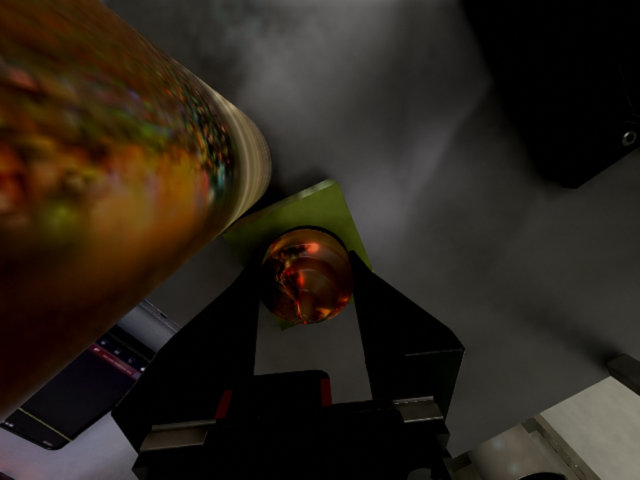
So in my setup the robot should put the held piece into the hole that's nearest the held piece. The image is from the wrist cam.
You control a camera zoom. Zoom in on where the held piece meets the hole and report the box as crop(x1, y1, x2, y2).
crop(230, 180, 390, 340)
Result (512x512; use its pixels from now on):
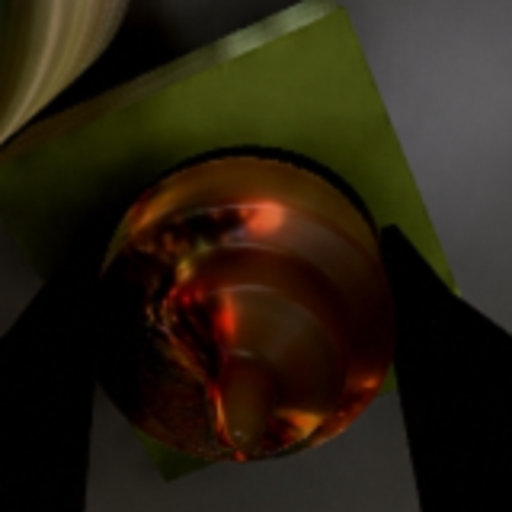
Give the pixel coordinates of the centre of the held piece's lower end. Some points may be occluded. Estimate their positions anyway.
(244, 285)
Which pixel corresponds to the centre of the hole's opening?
(250, 277)
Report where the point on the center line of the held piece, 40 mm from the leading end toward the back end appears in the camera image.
(242, 411)
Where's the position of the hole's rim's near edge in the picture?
(247, 145)
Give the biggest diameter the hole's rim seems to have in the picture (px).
274 px
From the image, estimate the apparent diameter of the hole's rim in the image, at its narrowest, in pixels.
248 px
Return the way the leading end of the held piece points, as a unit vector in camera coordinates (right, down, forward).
[-0.05, -0.38, 0.92]
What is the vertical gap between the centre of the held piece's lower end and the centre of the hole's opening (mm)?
4.5 mm
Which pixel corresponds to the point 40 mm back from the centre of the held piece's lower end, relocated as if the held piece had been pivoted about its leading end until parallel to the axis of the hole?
(246, 398)
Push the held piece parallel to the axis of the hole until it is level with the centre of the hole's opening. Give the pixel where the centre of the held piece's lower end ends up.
(244, 276)
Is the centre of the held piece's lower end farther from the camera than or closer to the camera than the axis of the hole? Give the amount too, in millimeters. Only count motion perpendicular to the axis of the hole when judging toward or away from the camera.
Closer, 0.3 mm
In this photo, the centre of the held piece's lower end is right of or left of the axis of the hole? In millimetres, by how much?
Left, 1.2 mm
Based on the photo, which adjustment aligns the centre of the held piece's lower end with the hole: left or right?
Right
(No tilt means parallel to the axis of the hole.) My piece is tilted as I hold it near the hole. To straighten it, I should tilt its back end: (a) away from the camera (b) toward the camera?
b
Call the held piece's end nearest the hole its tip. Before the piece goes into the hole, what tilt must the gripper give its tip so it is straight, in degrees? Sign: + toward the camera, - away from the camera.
-3°
